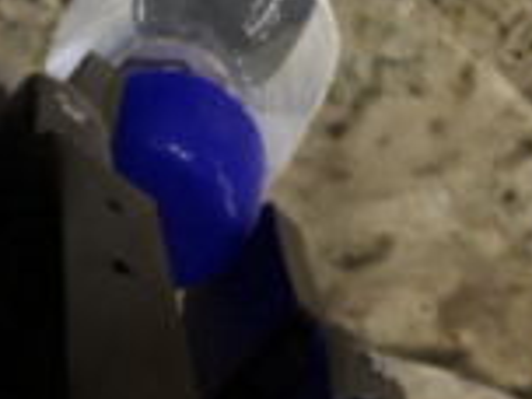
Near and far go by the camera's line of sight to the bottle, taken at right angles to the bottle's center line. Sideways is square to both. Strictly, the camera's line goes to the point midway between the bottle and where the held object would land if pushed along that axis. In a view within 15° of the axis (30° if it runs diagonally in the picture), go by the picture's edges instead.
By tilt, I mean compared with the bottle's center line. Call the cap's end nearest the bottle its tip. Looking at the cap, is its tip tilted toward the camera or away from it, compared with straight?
toward
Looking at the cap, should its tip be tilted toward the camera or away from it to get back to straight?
away
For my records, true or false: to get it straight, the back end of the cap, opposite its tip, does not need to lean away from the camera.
True
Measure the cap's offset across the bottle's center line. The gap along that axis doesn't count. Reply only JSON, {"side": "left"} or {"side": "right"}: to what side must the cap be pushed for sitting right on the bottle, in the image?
{"side": "left"}
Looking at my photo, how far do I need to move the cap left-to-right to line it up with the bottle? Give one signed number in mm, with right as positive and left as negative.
-4.8 mm
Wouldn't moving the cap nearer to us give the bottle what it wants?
No
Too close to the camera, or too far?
Too close.
